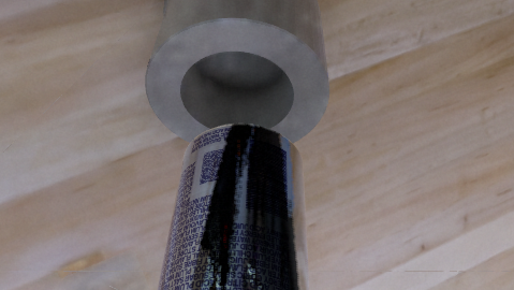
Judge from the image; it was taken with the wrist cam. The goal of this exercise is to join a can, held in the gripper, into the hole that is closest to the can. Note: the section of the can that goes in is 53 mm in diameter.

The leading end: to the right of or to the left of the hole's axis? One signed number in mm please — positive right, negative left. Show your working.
Leading end at (243, 156), hole at (236, 96)
Gap along the axis ≈ 32.0 mm
Pushed straight in, it lands at (247, 107)
Its miss has a component of 11.1 px right
Scale that way ≈ 2.01 px/mm
Offset = 11.1 / 2.01 = 5.5 mm
Answer: 5.5
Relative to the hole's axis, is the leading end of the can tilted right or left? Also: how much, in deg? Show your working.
Leading end at (243, 156)
50 mm back along its center line: (236, 260)
If it were straight, that would be at (236, 261)
The difference has a component of 0.3 px left
At about 2.69 px/mm, that's 0.3 / 2.69 = 0.1 mm
Its rear end leans asin(0.1 / 50) = 0° that way
Answer: 0°
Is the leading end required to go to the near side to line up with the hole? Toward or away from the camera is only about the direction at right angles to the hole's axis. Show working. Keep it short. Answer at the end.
Leading end at (243, 156), hole at (236, 96)
Gap along the axis ≈ 32.0 mm
Pushed straight in, it lands at (247, 107)
Its miss has a component of 9.8 px to the far side
Scale that way ≈ 1.45 px/mm
Offset = 9.8 / 1.45 = 6.8 mm
Answer: yes
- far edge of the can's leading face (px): (240, 187)
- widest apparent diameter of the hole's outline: 114 px
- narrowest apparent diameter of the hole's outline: 83 px
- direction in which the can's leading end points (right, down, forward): [0.04, -0.67, 0.74]
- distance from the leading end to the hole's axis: 8.7 mm
